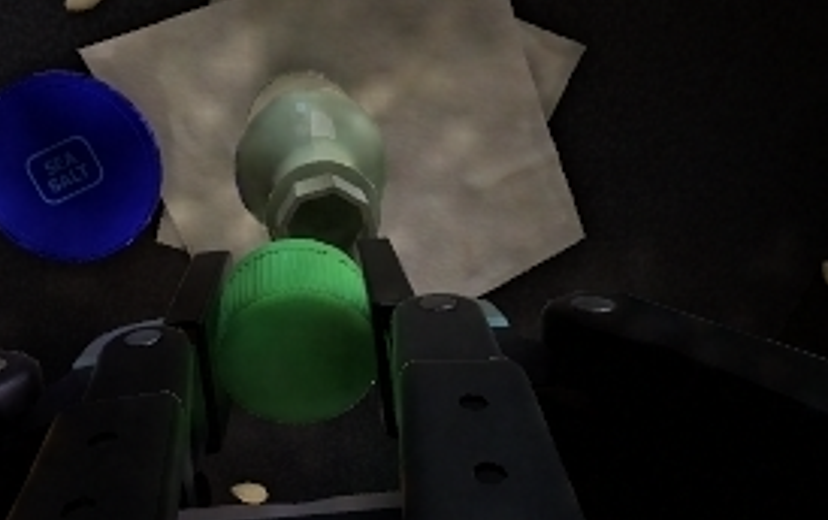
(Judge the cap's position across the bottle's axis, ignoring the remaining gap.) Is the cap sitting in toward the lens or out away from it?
out
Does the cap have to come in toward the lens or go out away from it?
in
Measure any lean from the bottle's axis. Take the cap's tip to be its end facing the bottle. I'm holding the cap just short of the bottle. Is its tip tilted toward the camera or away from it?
Toward the camera.
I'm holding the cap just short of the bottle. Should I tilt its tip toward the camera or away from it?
Away from the camera.
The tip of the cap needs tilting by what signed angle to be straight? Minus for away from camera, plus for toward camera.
-9.0°
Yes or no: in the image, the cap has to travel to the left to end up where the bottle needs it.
No
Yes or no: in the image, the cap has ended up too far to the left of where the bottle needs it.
Yes
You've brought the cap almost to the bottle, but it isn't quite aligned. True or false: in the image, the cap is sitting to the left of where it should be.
True
